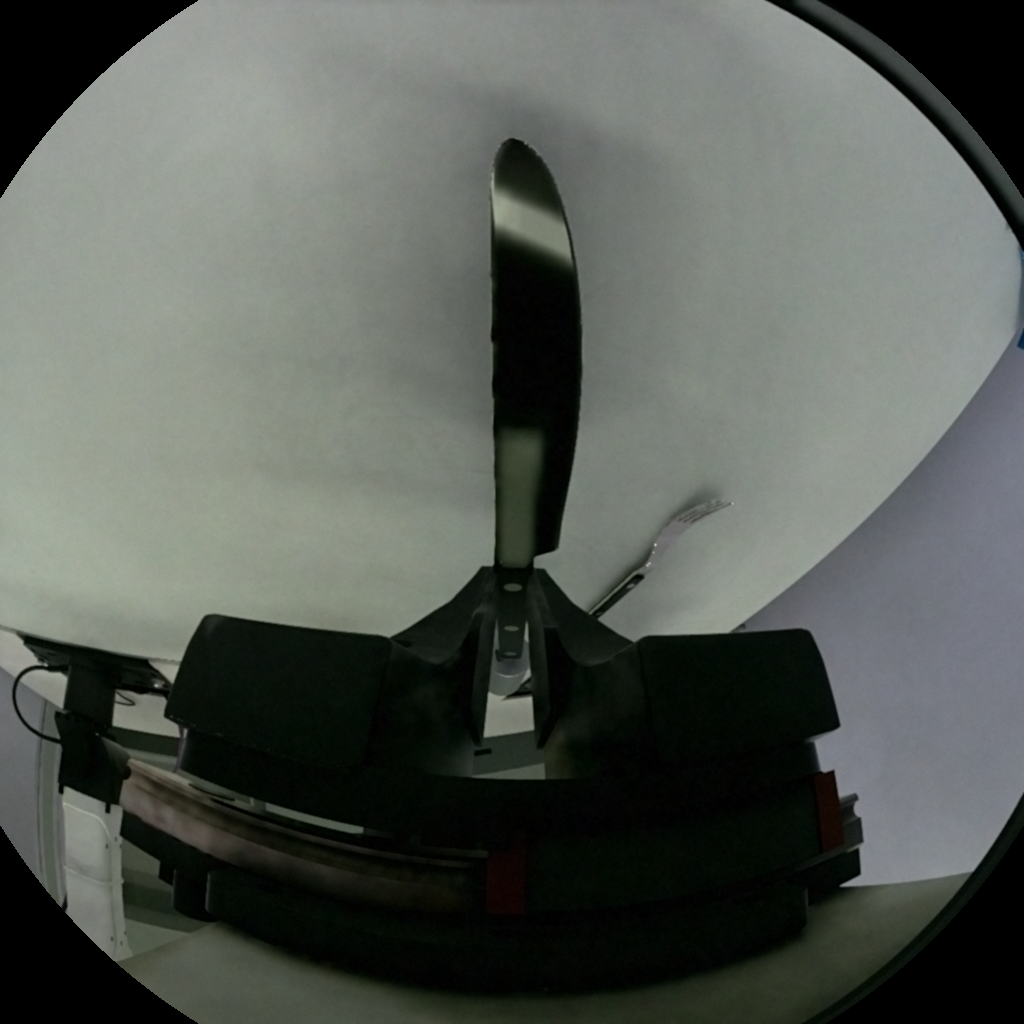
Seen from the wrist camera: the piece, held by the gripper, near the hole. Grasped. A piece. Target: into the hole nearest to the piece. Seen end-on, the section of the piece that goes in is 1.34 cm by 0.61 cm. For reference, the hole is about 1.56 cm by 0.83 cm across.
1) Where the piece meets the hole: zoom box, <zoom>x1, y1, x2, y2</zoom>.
<zoom>470, 600, 570, 700</zoom>
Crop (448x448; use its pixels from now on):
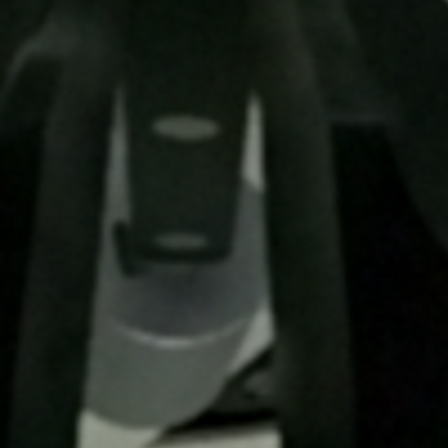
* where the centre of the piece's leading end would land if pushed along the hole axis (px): (179, 251)
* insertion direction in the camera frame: [-0.12, 0.64, 0.76]
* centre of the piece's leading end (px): (181, 246)
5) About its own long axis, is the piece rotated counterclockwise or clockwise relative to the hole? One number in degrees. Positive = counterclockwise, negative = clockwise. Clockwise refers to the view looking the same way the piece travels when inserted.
-14
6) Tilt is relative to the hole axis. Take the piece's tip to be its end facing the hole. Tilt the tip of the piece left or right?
Left
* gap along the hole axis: 2 mm
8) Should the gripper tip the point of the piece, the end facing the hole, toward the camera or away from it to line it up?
Toward the camera
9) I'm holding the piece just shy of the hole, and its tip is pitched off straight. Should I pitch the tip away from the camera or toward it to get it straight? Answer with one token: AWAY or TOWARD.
TOWARD
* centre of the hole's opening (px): (173, 241)
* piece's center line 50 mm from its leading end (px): (187, 127)
